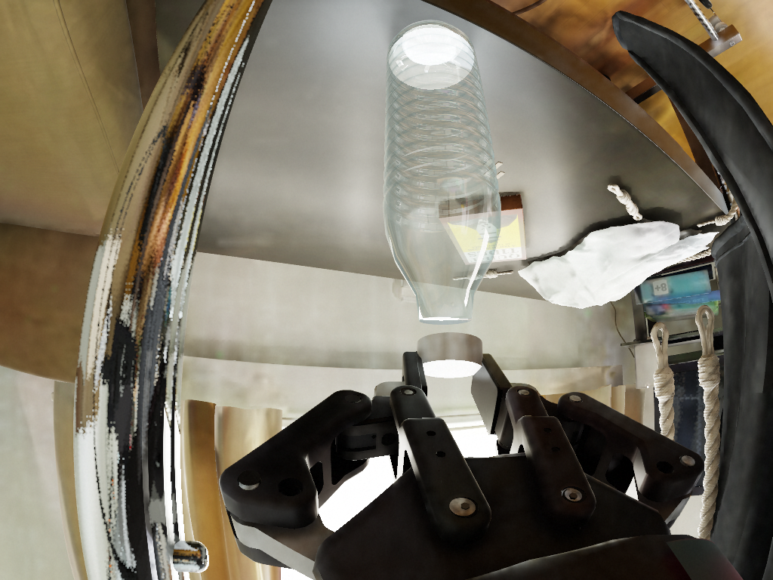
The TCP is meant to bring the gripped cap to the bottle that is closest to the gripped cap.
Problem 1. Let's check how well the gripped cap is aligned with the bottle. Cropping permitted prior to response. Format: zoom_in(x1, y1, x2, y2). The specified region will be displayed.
zoom_in(410, 280, 510, 380)
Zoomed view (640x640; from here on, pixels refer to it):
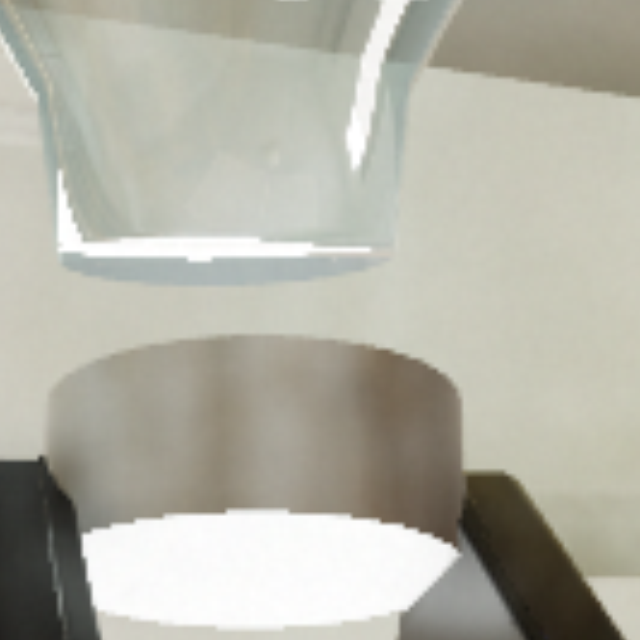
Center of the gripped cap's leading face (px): (253, 410)
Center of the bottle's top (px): (227, 257)
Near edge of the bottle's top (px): (226, 224)
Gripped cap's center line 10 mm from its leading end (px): (253, 546)
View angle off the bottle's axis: 80 degrees
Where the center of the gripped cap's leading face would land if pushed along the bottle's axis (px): (250, 247)
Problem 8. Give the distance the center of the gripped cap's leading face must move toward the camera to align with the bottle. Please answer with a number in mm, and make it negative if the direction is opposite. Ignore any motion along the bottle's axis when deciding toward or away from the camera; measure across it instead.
-3.9
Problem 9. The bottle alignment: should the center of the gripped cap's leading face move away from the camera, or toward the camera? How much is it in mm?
Away, 3.9 mm
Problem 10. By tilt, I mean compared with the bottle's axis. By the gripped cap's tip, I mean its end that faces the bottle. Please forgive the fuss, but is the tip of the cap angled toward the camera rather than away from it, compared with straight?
No
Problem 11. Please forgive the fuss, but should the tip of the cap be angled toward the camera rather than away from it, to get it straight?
Yes
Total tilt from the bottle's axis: 13 degrees
